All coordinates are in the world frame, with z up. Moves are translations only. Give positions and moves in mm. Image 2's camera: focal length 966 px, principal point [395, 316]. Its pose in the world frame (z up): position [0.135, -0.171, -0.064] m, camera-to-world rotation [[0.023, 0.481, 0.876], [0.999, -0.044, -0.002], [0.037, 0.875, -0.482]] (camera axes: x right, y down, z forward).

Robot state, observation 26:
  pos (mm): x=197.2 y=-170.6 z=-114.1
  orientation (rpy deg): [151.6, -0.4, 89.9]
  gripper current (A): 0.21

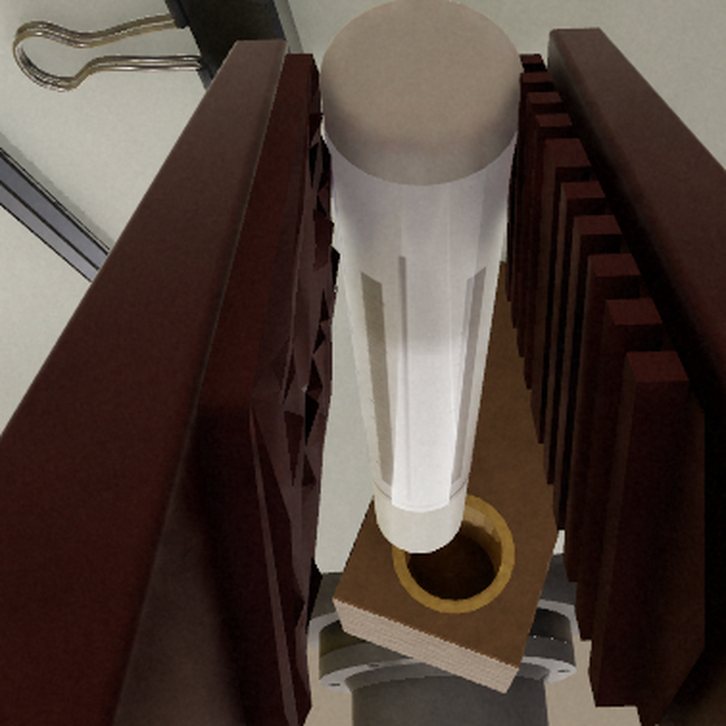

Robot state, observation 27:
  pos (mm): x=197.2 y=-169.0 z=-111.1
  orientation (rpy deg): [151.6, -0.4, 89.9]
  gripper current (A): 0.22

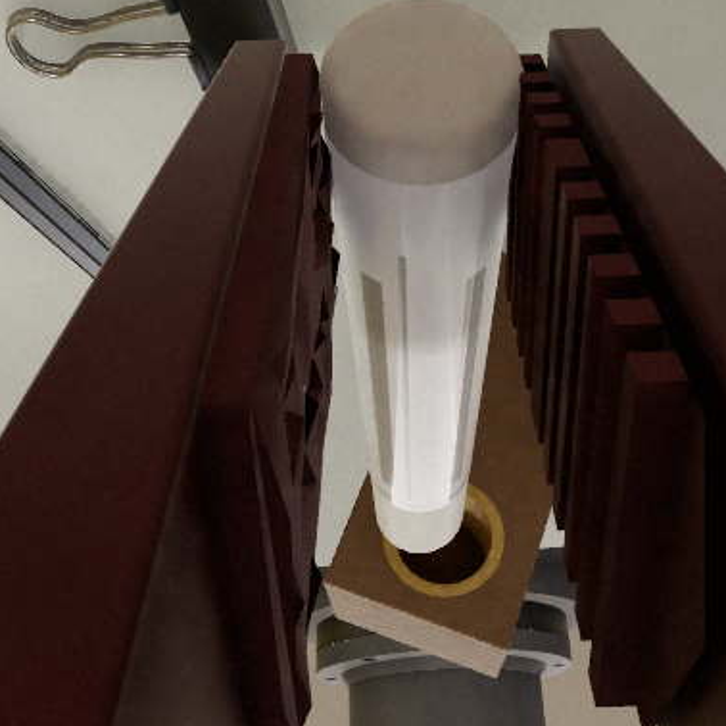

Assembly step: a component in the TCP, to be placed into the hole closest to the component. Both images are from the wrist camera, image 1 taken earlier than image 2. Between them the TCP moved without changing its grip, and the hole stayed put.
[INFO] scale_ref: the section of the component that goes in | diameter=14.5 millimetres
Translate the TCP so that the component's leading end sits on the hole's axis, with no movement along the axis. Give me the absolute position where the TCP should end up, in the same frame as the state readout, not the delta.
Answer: x=197.2 y=-164.4 z=-113.3
